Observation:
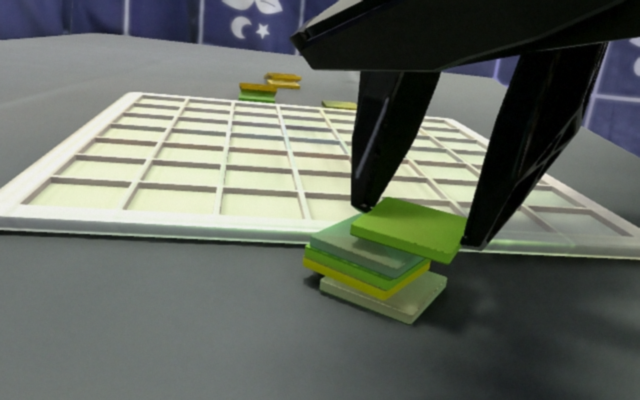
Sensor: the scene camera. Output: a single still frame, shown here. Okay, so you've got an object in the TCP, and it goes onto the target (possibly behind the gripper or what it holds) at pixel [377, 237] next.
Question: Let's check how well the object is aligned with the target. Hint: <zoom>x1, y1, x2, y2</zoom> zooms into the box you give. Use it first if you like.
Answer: <zoom>260, 20, 640, 400</zoom>
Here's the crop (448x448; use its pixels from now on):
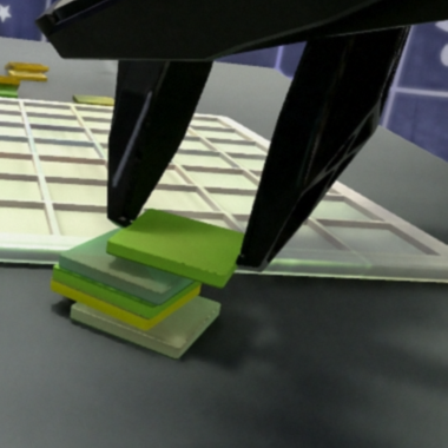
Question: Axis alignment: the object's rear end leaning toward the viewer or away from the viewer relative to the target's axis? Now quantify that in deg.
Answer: 2 deg toward
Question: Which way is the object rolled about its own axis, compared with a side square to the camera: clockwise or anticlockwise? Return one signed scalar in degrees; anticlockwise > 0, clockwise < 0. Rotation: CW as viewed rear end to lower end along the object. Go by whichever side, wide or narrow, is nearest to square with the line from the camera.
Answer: -14
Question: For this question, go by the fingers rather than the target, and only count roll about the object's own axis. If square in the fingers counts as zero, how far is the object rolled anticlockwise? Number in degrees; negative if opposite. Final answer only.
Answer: 6
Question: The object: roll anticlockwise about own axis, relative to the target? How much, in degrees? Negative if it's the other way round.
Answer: 8
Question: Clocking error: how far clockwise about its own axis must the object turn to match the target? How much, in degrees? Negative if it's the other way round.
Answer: 8
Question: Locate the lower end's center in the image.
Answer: (181, 250)
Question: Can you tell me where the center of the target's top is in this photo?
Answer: (137, 256)
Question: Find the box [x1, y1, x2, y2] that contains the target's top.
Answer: [57, 226, 214, 293]
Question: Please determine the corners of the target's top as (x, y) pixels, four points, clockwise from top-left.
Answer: (57, 253), (118, 226), (214, 258), (162, 293)
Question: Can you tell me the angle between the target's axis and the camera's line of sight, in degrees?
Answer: 68
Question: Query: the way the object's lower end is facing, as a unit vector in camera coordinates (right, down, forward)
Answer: [-0.10, 0.93, 0.36]
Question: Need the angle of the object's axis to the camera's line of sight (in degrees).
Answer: 67
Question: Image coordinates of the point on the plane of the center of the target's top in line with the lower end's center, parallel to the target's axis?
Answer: (179, 262)
